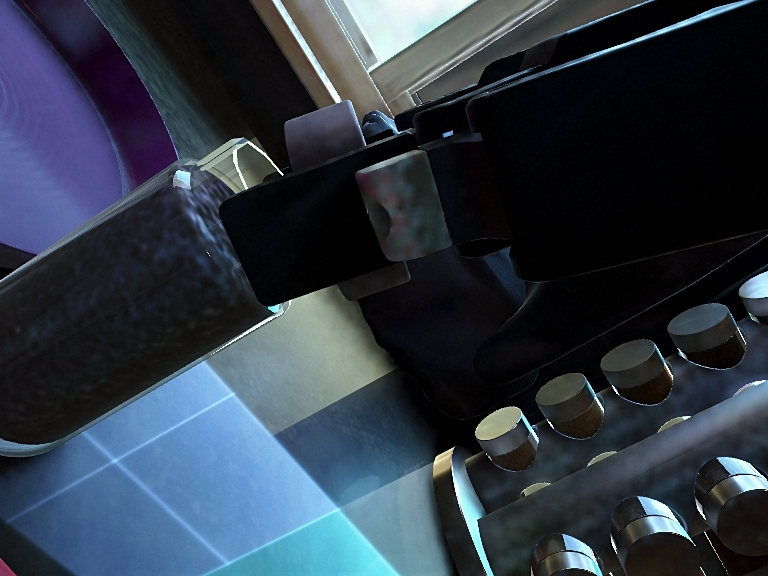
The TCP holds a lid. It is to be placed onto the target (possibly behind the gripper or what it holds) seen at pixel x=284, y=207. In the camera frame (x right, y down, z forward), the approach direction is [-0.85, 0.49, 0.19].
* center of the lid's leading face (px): x=320, y=213
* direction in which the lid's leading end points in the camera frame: [-0.95, 0.32, 0.05]
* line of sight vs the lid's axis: 83.4 degrees
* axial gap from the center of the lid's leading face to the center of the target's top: 6.3 mm
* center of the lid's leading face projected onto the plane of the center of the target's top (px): x=297, y=227
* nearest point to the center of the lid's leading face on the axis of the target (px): x=307, y=193
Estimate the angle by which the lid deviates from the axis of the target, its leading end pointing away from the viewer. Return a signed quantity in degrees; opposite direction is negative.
-5.4
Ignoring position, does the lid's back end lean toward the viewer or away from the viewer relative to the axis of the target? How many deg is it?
5.4 degrees away
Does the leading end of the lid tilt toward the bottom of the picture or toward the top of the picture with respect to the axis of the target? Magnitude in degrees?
12.5 degrees up
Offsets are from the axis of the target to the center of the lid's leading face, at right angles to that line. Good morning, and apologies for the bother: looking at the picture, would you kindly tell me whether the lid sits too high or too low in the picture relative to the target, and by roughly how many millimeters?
Too low, by 5.4 mm
